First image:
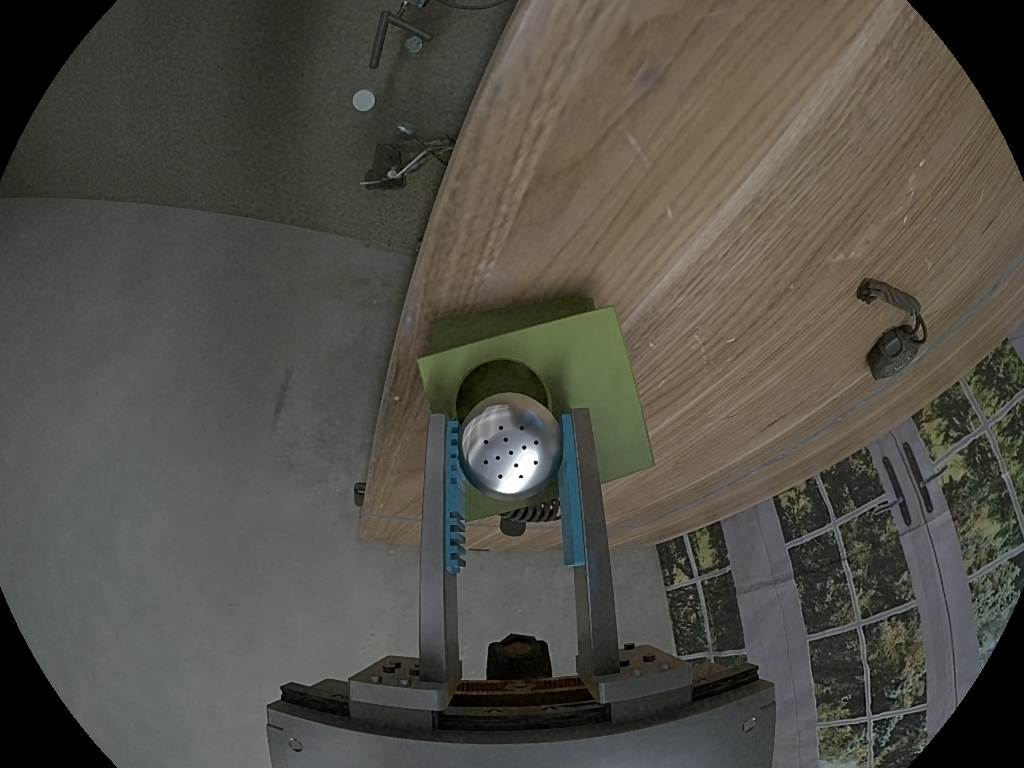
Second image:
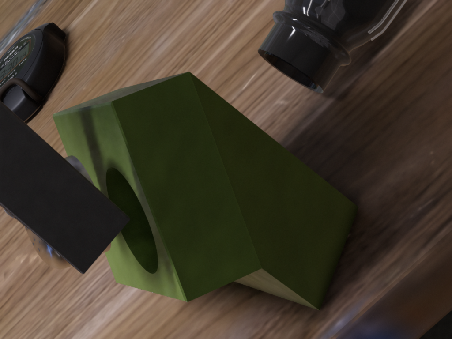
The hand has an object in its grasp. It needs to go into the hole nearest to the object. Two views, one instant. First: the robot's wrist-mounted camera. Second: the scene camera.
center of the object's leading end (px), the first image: [509, 440]
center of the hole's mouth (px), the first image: [502, 408]
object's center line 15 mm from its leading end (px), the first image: [510, 448]
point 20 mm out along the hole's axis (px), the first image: [502, 412]
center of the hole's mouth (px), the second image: [131, 220]
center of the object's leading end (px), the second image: [89, 203]
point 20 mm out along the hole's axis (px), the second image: [76, 243]
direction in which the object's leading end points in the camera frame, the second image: [0.87, -0.35, 0.33]
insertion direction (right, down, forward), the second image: [0.87, -0.36, 0.33]
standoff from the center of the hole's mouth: 11 mm
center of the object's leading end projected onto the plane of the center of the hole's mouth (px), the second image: [120, 190]
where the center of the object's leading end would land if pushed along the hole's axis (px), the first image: [508, 435]

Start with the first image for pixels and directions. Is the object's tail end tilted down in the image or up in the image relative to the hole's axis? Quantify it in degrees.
1° down

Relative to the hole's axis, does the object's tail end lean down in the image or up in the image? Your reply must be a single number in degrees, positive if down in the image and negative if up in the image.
1

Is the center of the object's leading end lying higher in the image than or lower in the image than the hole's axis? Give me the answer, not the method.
lower

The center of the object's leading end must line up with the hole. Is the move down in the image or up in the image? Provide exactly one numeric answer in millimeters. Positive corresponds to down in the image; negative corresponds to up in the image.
-10

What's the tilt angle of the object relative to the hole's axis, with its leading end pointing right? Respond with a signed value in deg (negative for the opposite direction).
0
